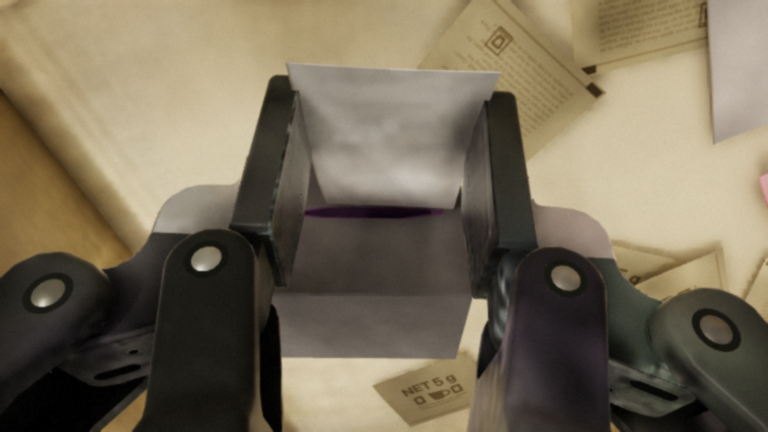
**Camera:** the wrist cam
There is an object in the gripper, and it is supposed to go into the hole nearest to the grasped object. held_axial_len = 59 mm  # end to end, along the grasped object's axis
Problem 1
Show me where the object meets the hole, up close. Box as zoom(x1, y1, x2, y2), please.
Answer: zoom(240, 0, 540, 300)
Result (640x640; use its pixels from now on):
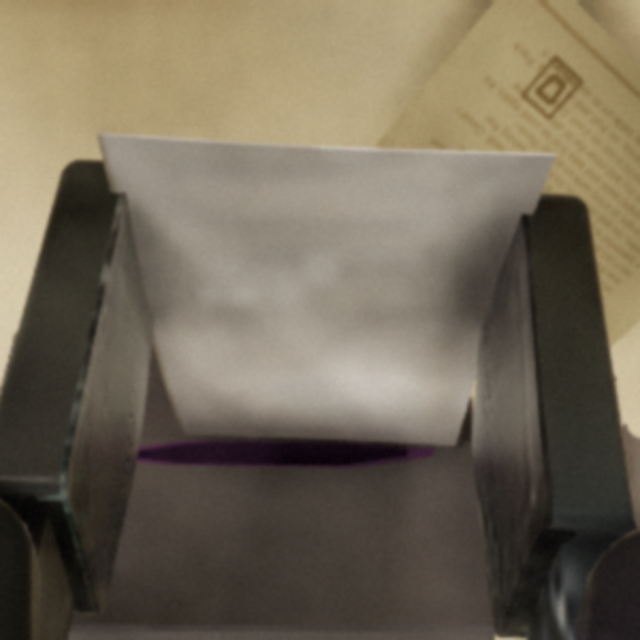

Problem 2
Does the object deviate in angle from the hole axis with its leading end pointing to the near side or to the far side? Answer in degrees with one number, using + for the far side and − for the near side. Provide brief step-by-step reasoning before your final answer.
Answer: Leading end at (319,440)
50 mm back along its center line: (317,210)
If it were straight, that would be at (309,118)
The difference has a component of 79.1 px to the near side
At about 6.53 px/mm, that's 79.1 / 6.53 = 12.1 mm
Its back end leans asin(12.1 / 50) = 14° that way, so its leading end points to the far side
Final answer: 14

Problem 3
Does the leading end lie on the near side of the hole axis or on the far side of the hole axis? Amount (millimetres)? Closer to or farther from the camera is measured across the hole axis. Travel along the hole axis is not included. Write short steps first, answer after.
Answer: Leading end at (319,440), hole at (267,453)
Gap along the axis ≈ 1.0 mm
Pushed straight in, it lands at (319,444)
Its miss has a component of 5.6 px to the far side
Scale that way ≈ 5.7 px/mm
Offset = 5.6 / 5.7 = 1.0 mm
Final answer: far side, 1.0 mm
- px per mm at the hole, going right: 7.3
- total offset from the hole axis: 7.3 mm
